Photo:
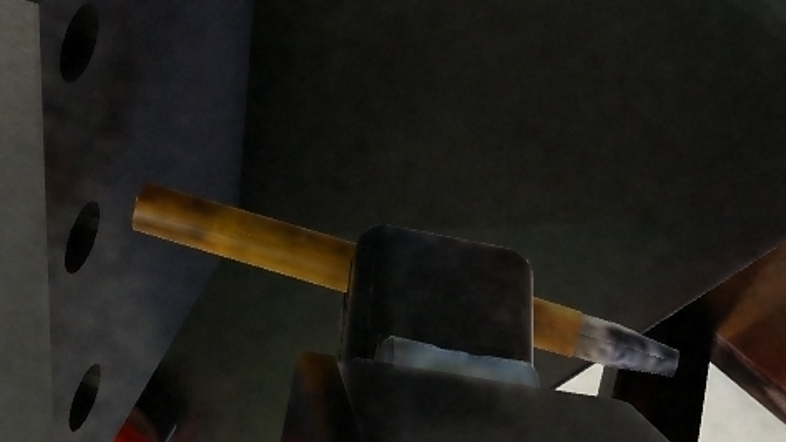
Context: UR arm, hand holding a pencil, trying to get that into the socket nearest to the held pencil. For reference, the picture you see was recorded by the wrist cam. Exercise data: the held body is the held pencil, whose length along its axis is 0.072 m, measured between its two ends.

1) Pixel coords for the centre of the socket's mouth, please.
(82, 237)
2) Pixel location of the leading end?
(133, 204)
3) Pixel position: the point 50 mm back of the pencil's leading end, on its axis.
(503, 312)
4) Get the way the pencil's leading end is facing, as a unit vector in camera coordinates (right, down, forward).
[-0.96, -0.27, 0.08]
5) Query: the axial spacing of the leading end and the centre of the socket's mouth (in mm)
6 mm
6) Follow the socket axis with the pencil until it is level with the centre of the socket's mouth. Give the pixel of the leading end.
(89, 190)
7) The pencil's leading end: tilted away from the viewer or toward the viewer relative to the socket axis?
Toward
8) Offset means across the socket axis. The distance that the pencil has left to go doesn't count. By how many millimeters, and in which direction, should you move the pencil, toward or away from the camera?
3 mm away from the camera
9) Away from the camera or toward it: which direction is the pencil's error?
Toward the camera.
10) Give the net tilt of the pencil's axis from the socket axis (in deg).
7°
